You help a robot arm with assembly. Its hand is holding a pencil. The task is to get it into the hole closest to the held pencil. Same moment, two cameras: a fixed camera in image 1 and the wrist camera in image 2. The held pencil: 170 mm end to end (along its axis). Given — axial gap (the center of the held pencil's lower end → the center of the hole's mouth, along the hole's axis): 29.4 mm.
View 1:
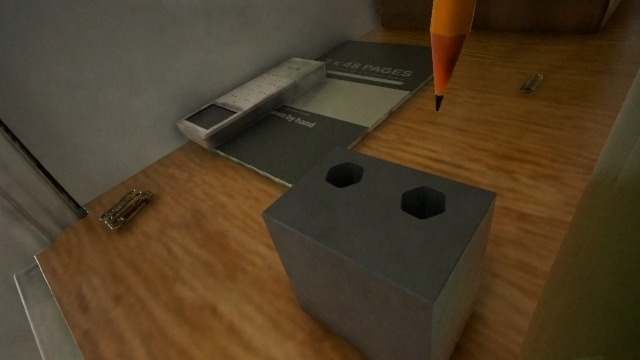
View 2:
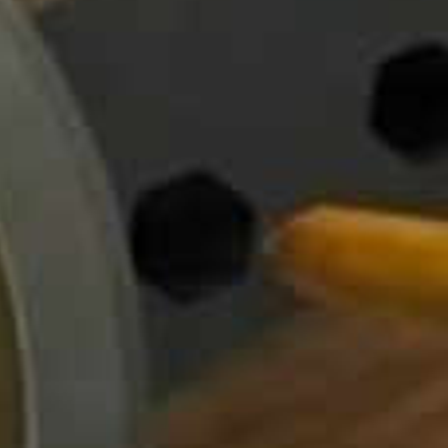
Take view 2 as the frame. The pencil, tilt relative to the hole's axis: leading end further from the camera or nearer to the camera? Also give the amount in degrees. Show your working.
If it were straight, the pencil would be seen about 19° from end-on
It's seen about 15° from end-on
Its tail end leans 19 - 15 = 4° nearer to the camera, so its leading end points further from the camera
Final answer: further, 4 degrees
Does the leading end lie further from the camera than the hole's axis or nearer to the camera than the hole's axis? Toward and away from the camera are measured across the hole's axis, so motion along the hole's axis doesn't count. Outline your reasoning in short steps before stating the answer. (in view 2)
View 2: leading end at (262,242), hole at (192,237)
View 1: leading end at (437,110), hole at (423,201)
Let g be the gap along the axis, d the offset away from view 2's camera, and s the offset downward in view 2
s ≈ 0.9 mm
In view 2 it looks 5.8 mm out along the axis: 0.3 g + 0.95 d - 0.01 s = 5.8
In view 1 it looks 19.7 mm out along the axis: 0.72 g + 0.55 d + 0.43 s = 19.7
Solving: g = 29.2 mm, d = -3.1 mm
Final answer: nearer
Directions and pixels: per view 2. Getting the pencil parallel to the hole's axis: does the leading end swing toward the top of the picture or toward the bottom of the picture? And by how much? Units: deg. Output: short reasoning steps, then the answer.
Leading end at (262,242)
30 mm back along its center line: (365,260)
If it were straight, that would be at (391,233)
The difference has a component of 24.9 px toward the bottom of the picture
At about 12.82 px/mm, that's 24.9 / 12.82 = 1.9 mm
Its tail end leans asin(1.9 / 30) = 4° that way, so its leading end points toward the top of the picture
Final answer: down, 4 degrees
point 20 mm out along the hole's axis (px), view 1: (423,142)
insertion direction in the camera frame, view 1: [0.19, 0.76, 0.62]
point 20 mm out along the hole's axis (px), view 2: (262,232)
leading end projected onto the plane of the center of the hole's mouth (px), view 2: (157,249)
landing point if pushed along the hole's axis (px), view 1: (433,207)
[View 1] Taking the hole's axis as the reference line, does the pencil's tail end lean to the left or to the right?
right
